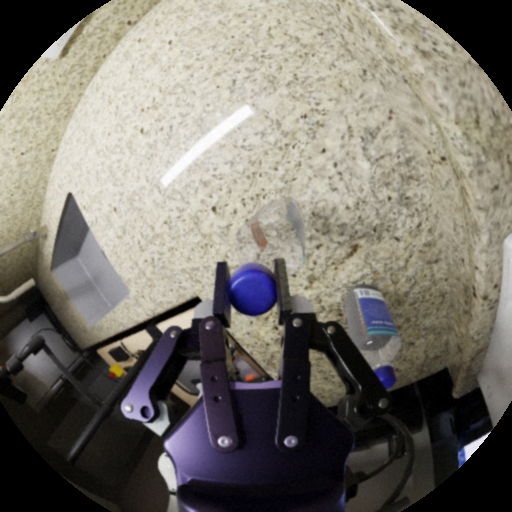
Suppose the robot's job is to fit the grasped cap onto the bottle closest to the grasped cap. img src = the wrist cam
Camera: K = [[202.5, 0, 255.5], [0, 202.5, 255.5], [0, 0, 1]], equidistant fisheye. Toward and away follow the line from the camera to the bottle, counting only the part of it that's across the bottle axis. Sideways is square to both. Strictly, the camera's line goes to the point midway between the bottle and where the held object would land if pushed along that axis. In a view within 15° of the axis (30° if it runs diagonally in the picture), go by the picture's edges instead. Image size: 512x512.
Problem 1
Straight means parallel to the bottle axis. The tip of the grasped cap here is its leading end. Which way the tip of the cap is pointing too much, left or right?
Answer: It points too much to the left.

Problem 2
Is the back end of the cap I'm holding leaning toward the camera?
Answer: Yes.

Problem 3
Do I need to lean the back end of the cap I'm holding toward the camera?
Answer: No.
